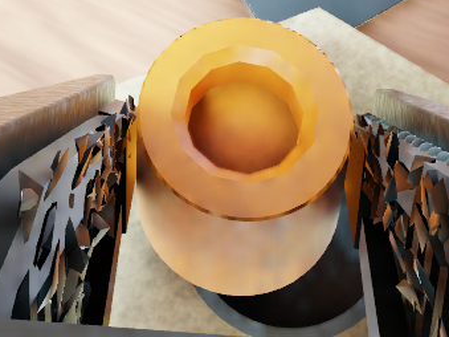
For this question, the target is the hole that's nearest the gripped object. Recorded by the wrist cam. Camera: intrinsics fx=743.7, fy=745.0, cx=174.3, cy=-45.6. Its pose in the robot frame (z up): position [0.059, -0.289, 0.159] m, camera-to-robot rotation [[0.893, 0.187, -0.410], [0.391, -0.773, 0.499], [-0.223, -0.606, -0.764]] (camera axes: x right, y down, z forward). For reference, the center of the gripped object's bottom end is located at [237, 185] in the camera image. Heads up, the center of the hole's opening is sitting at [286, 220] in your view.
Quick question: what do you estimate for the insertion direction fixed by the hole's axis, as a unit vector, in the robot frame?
[0.00, 0.00, -1.00]
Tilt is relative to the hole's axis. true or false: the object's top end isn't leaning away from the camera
true
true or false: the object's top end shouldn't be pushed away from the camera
false
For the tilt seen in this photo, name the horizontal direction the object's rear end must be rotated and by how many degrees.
Left, 9°
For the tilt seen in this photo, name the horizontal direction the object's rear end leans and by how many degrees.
Right, 9°
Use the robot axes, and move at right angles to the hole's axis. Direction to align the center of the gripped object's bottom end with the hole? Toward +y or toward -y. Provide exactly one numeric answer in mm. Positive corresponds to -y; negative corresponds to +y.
-1.2
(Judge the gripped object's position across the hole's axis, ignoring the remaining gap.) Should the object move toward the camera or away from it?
toward
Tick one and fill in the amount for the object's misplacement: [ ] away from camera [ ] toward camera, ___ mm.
Away from camera, 2.7 mm
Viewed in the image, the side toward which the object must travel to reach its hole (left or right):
Right
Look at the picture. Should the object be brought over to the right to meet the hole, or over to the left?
right
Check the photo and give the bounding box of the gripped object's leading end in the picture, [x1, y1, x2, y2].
[135, 92, 340, 295]
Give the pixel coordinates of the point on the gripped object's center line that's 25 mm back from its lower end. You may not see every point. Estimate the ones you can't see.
[243, 120]
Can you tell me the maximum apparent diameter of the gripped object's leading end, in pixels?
208 px
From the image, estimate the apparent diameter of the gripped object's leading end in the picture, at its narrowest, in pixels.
200 px
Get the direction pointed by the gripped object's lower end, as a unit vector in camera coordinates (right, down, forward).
[0.04, 0.57, 0.82]
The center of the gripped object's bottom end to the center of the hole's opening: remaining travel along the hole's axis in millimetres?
13.2 mm
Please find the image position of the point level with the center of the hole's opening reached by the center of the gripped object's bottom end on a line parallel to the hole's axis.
[250, 216]
